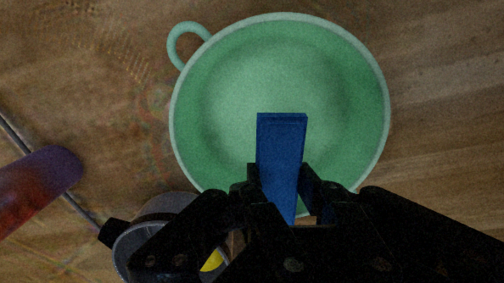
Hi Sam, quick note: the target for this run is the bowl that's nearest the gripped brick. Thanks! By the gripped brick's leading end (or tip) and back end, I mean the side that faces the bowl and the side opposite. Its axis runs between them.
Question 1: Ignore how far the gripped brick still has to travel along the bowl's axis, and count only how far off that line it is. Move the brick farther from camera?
No
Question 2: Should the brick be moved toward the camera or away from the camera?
toward the camera
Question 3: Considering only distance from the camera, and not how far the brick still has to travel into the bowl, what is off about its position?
It is too far from the camera
